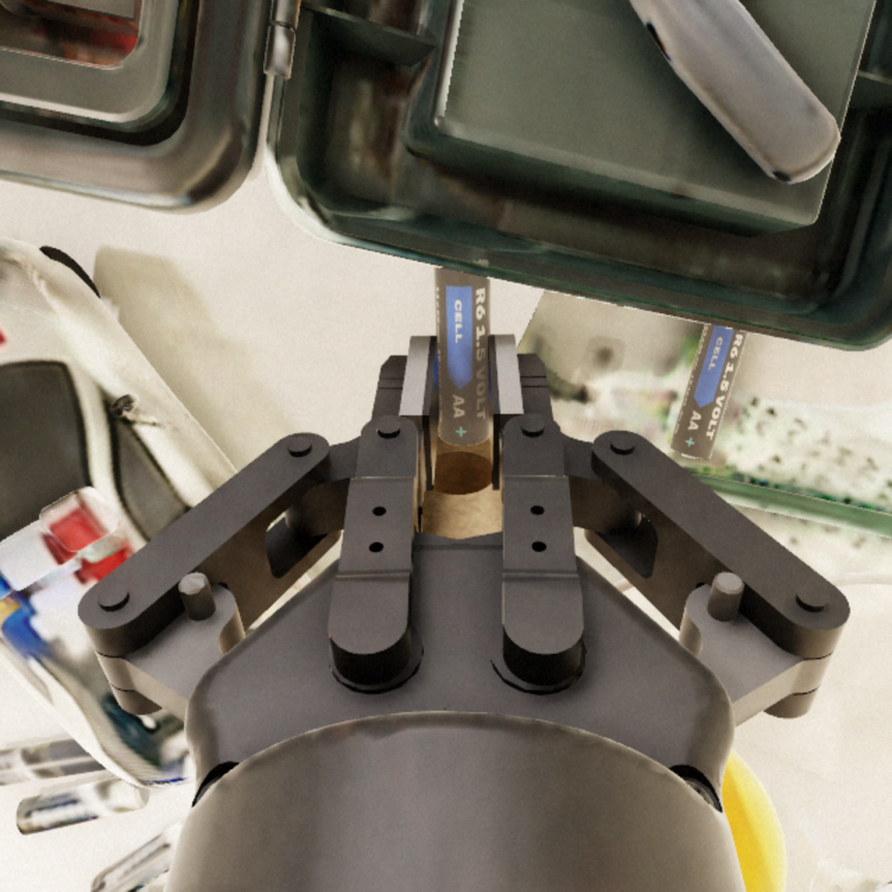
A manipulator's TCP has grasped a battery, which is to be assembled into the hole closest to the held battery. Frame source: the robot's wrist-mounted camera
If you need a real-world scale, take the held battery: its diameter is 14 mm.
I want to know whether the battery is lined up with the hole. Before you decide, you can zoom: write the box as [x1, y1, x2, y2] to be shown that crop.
[280, 220, 620, 560]
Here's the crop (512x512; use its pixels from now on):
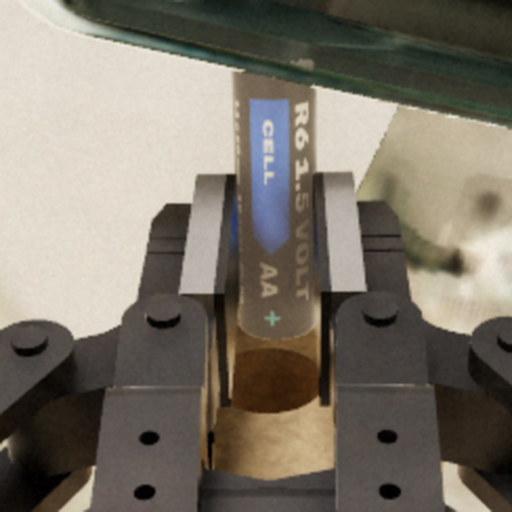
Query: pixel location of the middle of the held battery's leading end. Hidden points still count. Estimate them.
(277, 328)
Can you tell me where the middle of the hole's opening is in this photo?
(268, 379)
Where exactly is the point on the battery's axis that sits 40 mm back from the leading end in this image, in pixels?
(274, 112)
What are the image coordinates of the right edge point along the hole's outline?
(324, 379)
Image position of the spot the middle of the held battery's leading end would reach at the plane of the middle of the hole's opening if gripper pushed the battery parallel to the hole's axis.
(277, 353)
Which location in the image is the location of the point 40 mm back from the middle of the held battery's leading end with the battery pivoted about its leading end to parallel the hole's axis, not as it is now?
(276, 122)
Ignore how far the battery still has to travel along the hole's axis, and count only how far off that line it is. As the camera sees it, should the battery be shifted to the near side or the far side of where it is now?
the near side
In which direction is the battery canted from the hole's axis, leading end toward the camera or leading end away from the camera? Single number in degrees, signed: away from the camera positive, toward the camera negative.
-7
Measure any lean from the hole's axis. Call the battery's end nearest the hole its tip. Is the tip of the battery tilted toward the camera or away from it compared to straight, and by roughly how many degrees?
Toward the camera, 7°
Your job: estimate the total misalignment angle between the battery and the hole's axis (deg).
7°
